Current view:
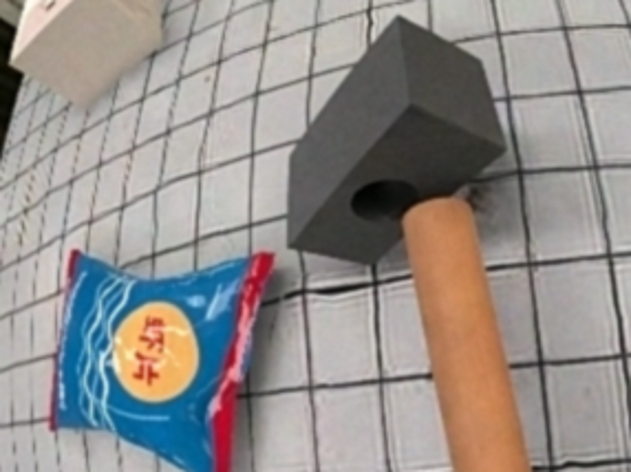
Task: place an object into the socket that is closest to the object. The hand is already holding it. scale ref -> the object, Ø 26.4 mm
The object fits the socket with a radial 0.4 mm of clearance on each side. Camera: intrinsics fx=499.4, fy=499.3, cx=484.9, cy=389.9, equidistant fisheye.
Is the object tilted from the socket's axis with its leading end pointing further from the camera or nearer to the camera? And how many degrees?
Nearer, 8 deg
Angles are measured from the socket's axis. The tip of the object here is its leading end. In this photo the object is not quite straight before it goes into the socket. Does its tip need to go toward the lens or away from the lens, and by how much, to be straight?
Away from the lens, 8°
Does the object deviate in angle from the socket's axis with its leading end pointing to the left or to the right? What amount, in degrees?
Left, 3 deg
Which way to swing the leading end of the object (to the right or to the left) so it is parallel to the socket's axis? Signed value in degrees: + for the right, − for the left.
3
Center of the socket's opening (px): (385, 201)
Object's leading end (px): (436, 214)
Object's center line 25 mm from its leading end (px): (449, 274)
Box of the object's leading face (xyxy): [401, 196, 470, 230]
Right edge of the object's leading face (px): (470, 208)
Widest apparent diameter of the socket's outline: 70 px
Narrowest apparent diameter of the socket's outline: 42 px
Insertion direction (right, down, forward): [-0.18, -0.95, 0.25]
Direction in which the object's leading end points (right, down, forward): [-0.22, -0.97, 0.10]
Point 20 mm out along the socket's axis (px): (390, 244)
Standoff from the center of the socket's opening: 9.9 mm
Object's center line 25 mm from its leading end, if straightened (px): (445, 270)
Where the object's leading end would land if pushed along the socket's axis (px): (433, 194)
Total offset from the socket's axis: 18.6 mm
